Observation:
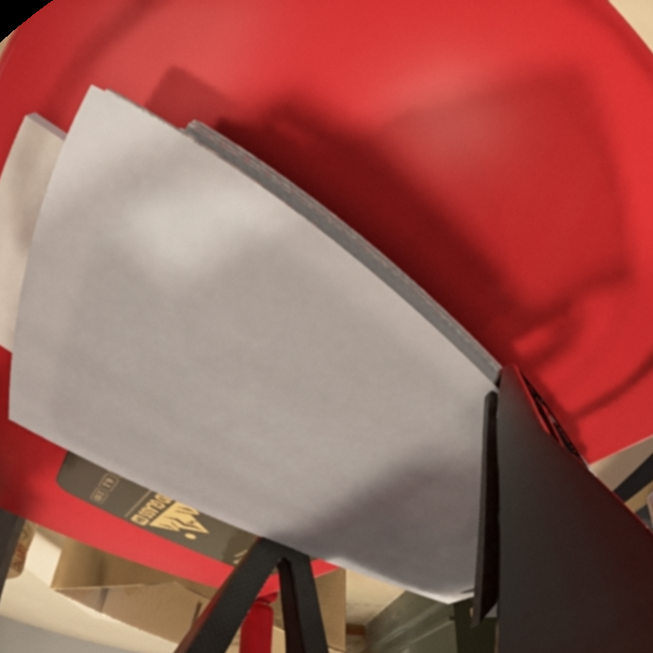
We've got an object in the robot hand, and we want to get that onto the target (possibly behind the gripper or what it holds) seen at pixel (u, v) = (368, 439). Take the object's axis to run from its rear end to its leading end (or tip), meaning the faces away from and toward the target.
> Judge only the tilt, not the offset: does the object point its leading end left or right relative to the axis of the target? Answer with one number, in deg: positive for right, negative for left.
1

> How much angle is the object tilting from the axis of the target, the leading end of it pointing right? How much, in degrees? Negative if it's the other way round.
1

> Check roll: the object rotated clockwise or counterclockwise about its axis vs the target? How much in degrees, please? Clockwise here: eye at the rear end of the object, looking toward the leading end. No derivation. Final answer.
clockwise, 1 degree

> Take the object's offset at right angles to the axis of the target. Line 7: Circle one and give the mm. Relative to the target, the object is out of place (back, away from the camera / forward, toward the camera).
Forward, toward the camera, 8.6 mm

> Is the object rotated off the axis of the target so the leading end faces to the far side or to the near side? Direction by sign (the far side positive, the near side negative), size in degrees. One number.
0

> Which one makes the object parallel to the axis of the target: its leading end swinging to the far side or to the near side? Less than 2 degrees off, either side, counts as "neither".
neither

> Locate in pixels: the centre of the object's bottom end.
(370, 491)

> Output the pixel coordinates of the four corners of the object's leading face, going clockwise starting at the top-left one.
(109, 87), (626, 541), (448, 602), (14, 415)

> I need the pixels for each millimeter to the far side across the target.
2.1

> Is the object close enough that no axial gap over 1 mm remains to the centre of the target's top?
no

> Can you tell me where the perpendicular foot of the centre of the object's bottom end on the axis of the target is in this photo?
(367, 508)

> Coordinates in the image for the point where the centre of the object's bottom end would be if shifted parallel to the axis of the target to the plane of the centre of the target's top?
(371, 420)
